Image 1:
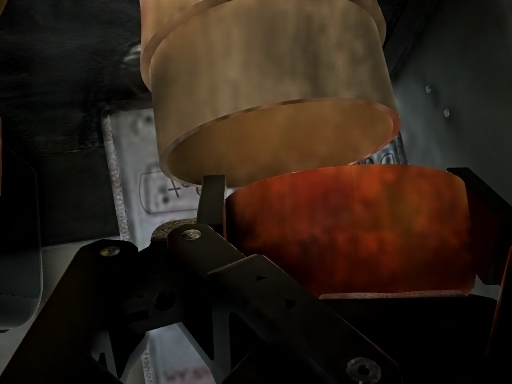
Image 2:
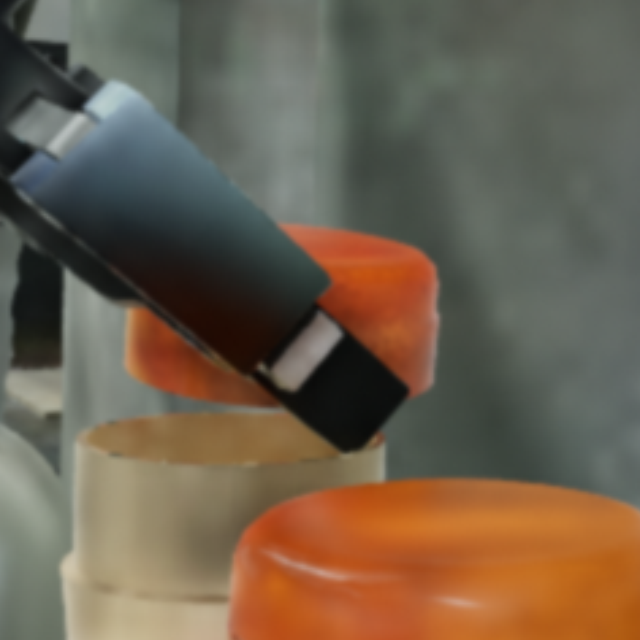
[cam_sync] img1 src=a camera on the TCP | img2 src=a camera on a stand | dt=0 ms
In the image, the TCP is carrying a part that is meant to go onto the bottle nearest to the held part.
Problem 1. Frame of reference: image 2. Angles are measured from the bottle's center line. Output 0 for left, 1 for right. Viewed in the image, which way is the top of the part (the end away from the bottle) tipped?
1
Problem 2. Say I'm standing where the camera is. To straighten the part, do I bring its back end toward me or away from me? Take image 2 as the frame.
Away
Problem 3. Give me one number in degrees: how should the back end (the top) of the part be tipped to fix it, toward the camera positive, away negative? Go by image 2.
-6.3°
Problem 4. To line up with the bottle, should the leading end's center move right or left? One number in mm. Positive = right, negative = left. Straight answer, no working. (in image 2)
-10.6
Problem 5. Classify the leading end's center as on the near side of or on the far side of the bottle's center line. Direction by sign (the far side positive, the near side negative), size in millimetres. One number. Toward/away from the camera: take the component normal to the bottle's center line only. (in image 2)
24.4
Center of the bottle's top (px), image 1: [279, 153]
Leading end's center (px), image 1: [339, 201]
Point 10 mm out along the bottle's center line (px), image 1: [285, 186]
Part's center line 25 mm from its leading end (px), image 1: [345, 279]
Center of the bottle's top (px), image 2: [235, 435]
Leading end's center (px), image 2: [283, 370]
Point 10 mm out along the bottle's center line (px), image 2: [236, 394]
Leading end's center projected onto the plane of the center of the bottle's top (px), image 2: [281, 418]
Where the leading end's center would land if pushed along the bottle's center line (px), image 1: [331, 165]
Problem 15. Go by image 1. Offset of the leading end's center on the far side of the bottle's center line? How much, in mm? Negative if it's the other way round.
21.8
